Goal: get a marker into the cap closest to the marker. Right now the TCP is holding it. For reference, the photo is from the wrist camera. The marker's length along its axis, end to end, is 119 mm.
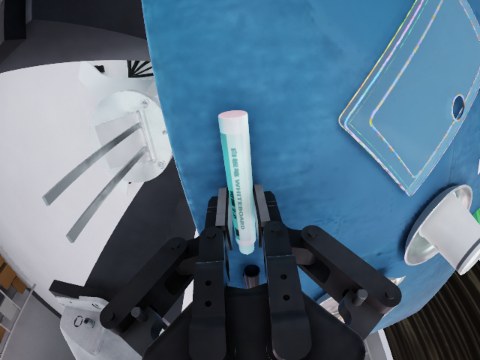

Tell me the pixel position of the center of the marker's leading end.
[247, 253]

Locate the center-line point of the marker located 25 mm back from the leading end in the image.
[245, 234]

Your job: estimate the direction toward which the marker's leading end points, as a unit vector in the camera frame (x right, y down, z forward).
[0.09, 0.83, 0.54]

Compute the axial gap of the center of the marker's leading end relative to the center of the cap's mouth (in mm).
33.9

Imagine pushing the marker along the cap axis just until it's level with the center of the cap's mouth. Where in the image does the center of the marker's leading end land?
[249, 275]

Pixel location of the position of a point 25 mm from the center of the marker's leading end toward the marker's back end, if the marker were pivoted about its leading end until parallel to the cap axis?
[245, 233]

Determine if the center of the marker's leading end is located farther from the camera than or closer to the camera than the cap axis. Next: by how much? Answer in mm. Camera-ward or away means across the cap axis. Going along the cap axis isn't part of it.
5.6 mm closer

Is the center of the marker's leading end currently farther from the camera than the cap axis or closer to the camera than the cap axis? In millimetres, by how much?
5.6 mm closer

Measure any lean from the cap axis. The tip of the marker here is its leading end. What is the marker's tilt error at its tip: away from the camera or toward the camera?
The tip is off by 3° away from the camera.
